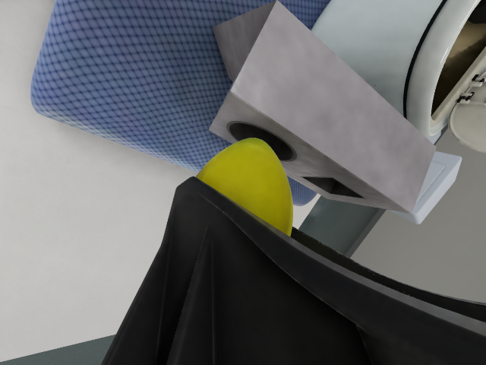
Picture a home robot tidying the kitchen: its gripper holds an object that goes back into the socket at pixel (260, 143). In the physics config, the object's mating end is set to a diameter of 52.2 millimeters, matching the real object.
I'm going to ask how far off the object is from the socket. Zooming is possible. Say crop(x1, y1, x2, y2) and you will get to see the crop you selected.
crop(130, 0, 410, 280)
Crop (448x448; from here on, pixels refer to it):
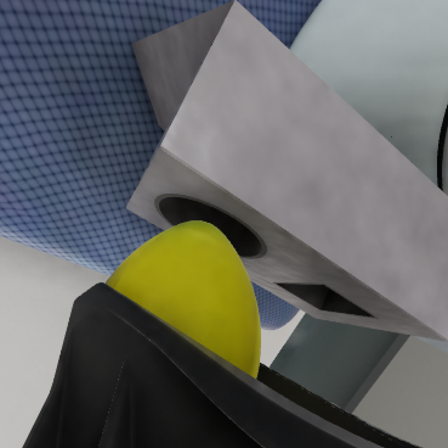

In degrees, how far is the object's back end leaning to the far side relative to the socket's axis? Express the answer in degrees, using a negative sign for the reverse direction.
-10

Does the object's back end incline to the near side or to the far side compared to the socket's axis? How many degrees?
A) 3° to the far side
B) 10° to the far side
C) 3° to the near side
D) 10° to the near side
D

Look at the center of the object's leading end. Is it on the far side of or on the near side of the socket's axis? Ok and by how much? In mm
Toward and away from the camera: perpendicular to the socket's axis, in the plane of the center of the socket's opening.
33.0 mm to the near side

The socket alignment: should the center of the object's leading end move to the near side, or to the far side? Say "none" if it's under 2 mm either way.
far side

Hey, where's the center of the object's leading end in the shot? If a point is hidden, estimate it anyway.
(204, 225)

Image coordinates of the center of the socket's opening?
(208, 230)

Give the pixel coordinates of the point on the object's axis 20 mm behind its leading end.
(189, 276)

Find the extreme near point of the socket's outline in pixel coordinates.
(219, 210)

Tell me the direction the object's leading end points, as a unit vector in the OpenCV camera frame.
[0.27, -0.93, 0.25]

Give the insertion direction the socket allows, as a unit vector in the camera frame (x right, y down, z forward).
[0.43, -0.90, 0.09]

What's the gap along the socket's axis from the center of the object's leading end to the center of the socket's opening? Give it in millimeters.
10.3 mm

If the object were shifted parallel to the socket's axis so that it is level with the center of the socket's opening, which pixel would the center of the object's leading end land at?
(216, 200)

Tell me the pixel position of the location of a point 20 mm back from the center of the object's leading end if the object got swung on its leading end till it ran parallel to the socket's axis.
(180, 274)
